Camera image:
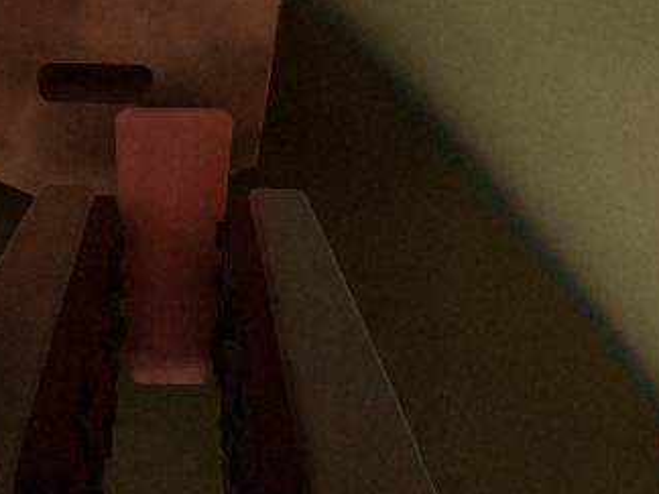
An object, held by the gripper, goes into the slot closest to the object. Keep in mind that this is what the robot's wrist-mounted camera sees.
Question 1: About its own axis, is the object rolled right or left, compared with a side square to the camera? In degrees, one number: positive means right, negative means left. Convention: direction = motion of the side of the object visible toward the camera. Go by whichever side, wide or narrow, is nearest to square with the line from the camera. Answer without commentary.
-1

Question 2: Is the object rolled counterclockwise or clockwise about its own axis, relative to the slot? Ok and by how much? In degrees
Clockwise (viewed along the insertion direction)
Counterclockwise, 2 degrees

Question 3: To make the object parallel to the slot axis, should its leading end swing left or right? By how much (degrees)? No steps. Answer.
Right, 1 degree

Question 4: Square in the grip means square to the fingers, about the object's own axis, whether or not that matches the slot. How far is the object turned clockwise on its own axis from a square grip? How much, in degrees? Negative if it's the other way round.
0

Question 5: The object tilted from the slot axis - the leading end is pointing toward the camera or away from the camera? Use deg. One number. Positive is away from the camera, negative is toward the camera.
-8

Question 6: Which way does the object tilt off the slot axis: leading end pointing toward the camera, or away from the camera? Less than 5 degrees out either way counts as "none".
Toward

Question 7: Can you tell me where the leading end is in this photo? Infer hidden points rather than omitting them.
[173, 118]

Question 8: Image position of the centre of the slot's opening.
[95, 83]

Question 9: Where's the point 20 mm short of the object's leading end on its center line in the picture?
[171, 253]

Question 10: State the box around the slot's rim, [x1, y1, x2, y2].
[37, 62, 153, 104]

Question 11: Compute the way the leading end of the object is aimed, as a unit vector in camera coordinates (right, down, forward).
[-0.01, -0.86, 0.51]

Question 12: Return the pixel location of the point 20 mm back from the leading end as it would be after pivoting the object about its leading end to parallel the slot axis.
[171, 235]

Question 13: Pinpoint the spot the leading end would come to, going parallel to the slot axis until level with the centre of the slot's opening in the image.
[174, 82]

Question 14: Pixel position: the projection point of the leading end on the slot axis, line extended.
[88, 118]
